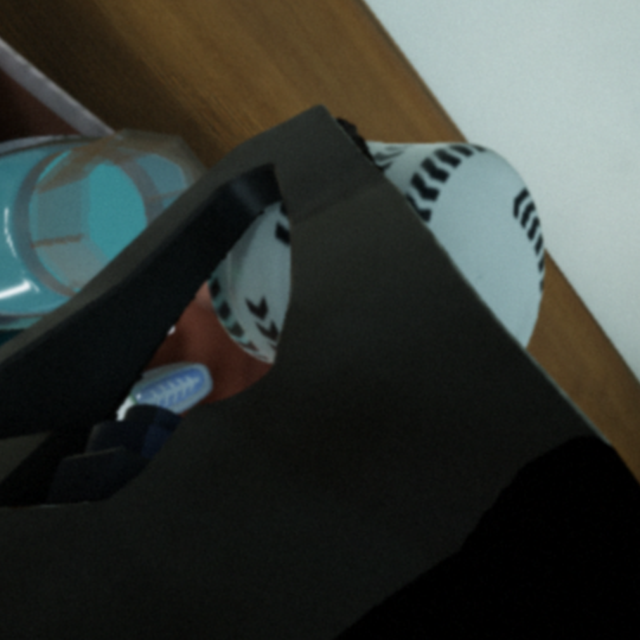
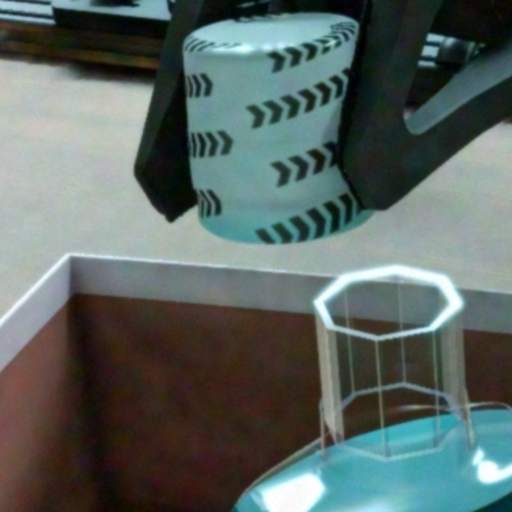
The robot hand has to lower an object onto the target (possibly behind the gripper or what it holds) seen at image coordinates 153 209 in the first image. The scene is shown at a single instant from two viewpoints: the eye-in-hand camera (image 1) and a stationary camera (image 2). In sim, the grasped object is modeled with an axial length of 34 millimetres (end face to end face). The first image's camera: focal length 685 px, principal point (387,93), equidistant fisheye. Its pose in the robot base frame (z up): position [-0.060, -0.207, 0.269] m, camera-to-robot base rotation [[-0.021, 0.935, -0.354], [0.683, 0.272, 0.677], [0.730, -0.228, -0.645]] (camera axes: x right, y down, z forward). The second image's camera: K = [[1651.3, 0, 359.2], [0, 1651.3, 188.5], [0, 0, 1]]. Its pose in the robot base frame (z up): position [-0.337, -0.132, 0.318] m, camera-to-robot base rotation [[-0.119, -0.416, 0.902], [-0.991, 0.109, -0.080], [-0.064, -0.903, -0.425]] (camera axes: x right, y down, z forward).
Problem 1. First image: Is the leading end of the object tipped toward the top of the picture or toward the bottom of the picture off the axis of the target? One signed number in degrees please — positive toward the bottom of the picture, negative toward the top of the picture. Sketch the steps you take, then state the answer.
Leading end at (295,256)
30 mm back along its center line: (454,274)
If it were straight, that would be at (456,240)
The difference has a component of 33.0 px toward the bottom of the picture
At about 8.36 px/mm, that's 33.0 / 8.36 = 3.9 mm
Its rear end leans asin(3.9 / 30) = 7° that way, so its leading end points toward the top of the picture
Final answer: -7
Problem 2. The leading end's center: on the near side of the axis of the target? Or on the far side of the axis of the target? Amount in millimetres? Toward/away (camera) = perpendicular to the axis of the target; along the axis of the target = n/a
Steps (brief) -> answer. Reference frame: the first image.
The first image: leading end at (295,256), target at (153,209)
The second image: leading end at (290,215), target at (387,302)
Let g be the gap along the axis, d the offset away from the first image's camera, and s the offset downward in the first image
s ≈ 9.9 mm
In the first image it looks 19.0 mm out along the axis: 0.48 g + 0.88 d - 0.08 s = 19.0
In the second image it looks 16.5 mm out along the axis: 0.87 g - 0.17 d + 0.45 s = 16.5
Solving: g = 16.5 mm, d = 13.5 mm
Final answer: Far side, 13.5 mm
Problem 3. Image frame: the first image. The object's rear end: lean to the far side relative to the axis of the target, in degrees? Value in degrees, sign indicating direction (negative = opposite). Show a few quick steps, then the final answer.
If it were straight, the object would be seen about 40° from end-on
It's seen about 39° from end-on
Its rear end leans 40 - 39 = 1° to the near side, so its leading end points to the far side
Final answer: -1
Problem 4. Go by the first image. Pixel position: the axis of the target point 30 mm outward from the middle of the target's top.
(268,186)
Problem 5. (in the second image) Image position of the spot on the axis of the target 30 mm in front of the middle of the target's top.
(377,150)
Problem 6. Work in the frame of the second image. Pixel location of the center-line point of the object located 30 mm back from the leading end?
(274,51)
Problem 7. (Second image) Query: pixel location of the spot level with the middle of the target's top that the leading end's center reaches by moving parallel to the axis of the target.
(297,296)
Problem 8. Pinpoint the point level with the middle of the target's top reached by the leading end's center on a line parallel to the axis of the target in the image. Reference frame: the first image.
(232,261)
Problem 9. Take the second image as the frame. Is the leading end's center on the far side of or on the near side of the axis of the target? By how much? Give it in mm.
Far side, 4.8 mm
